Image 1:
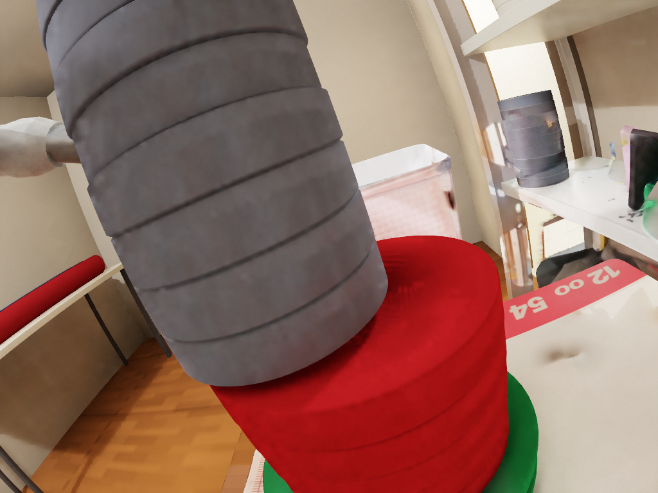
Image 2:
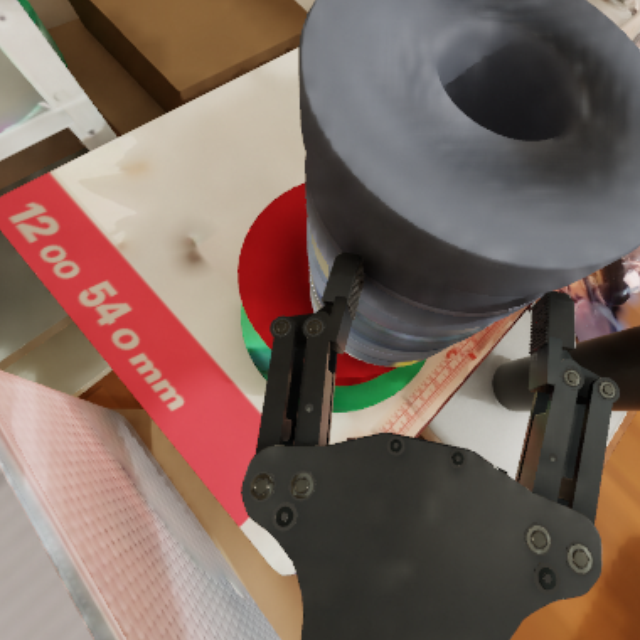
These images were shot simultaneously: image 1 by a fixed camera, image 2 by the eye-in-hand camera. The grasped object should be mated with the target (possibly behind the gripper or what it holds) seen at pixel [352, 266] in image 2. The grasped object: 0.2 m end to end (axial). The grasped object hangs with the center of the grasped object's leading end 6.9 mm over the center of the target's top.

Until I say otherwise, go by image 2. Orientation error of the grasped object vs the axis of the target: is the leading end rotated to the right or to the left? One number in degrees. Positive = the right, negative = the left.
0

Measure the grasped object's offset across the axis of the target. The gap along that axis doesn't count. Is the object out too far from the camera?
No

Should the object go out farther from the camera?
Yes

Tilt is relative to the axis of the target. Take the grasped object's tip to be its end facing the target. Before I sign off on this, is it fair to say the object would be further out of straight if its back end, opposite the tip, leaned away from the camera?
Yes

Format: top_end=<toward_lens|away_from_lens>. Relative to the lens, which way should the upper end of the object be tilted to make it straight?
top_end=toward_lens
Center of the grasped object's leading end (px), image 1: (279, 310)
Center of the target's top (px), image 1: (341, 297)
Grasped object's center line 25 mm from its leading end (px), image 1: (261, 271)
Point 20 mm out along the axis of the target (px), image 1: (329, 266)
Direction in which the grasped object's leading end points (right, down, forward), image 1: [0.33, 0.89, 0.31]
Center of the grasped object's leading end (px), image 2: (390, 286)
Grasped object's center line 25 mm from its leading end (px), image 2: (397, 275)
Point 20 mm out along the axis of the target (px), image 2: (354, 257)
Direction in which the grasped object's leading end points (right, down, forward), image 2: [-0.22, 0.37, 0.90]
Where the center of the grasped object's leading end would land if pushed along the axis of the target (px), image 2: (389, 289)
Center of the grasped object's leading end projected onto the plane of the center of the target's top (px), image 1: (284, 320)

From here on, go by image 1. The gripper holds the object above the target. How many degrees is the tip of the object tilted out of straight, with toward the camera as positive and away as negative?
-2°

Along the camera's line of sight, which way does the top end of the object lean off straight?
Toward the camera
